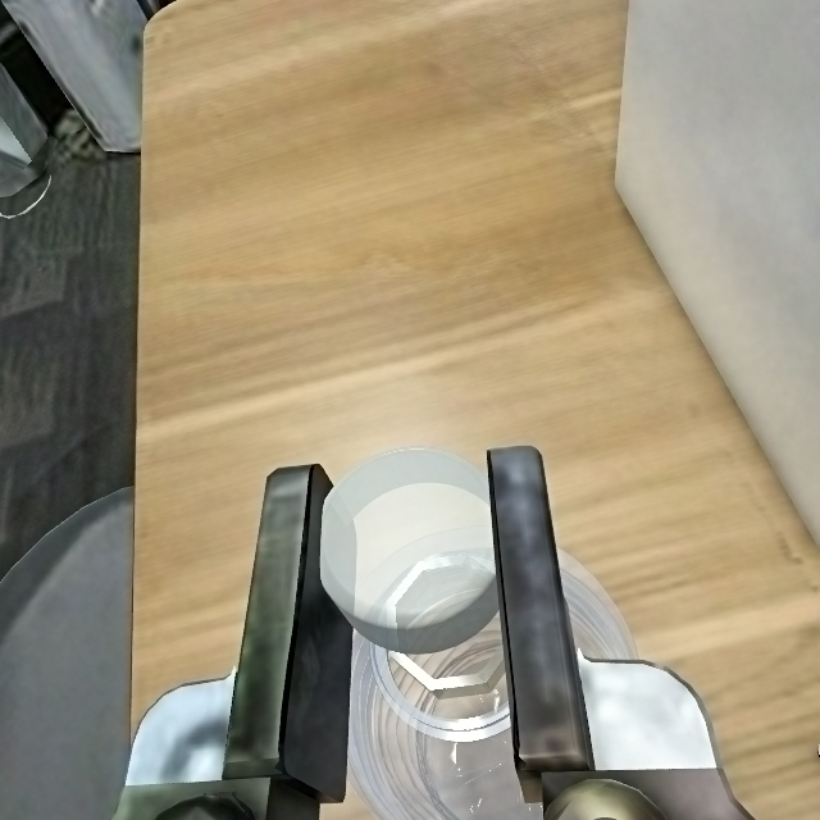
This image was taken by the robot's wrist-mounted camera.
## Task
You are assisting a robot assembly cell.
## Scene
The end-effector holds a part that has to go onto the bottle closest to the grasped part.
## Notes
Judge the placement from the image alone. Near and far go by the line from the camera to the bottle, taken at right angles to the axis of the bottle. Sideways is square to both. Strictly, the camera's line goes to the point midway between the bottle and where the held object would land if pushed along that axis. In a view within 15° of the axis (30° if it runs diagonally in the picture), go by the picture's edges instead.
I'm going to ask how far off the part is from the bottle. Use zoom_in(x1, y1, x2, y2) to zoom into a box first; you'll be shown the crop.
zoom_in(300, 360, 670, 730)
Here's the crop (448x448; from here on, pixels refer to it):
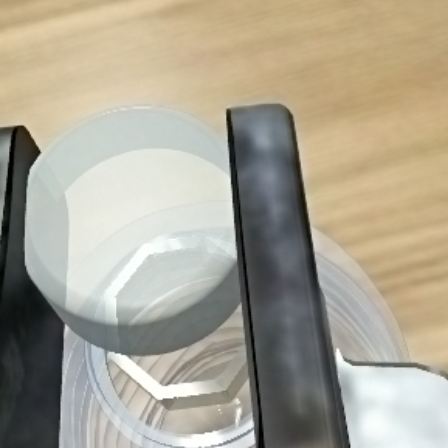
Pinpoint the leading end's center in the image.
[147, 244]
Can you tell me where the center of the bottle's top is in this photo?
[181, 313]
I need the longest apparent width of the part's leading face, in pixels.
222 px
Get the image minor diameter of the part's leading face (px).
203 px
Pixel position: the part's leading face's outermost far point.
[104, 160]
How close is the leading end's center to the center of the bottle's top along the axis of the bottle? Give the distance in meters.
0.011 m
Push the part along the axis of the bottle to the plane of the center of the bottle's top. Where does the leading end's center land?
[161, 272]
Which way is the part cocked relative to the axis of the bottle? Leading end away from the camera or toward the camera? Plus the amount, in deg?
toward, 4 degrees
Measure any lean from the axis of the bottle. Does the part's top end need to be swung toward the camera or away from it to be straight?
The top end needs to be swung toward the camera.
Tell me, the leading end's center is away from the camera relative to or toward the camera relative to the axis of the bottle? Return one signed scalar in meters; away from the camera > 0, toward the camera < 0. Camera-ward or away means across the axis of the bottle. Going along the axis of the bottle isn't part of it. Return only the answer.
0.006
